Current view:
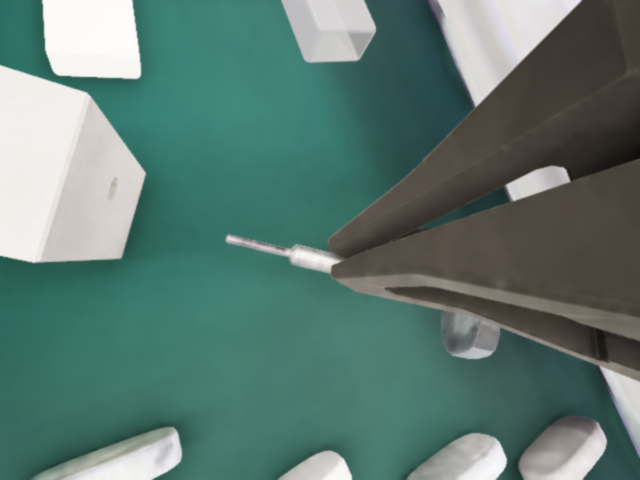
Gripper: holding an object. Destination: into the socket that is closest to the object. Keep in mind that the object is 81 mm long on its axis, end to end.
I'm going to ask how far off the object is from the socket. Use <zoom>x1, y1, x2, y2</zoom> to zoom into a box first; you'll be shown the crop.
<zoom>90, 70, 420, 400</zoom>
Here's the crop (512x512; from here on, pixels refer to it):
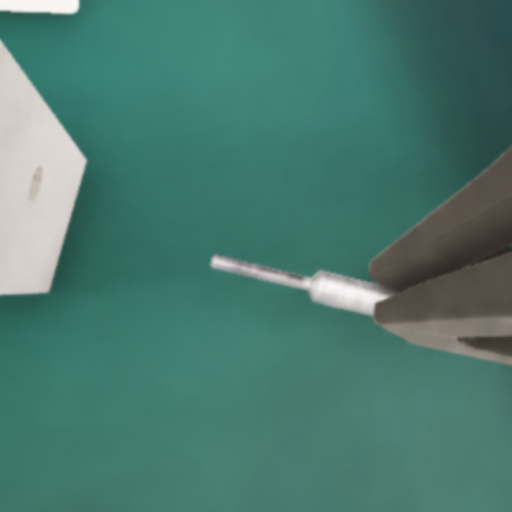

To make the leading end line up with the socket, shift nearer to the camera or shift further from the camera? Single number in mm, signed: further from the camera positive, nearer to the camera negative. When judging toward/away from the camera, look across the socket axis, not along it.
-0.2

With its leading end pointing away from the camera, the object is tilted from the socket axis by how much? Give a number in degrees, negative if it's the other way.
1

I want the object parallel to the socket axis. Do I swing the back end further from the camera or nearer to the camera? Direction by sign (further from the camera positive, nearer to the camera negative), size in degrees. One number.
1

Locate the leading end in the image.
(211, 260)

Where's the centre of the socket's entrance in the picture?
(35, 185)

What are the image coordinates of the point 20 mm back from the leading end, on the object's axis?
(320, 287)

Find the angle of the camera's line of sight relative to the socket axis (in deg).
77

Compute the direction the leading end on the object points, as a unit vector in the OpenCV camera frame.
[-0.94, -0.24, -0.24]

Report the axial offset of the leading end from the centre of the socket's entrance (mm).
29.7

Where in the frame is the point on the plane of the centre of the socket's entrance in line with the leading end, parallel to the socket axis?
(27, 214)
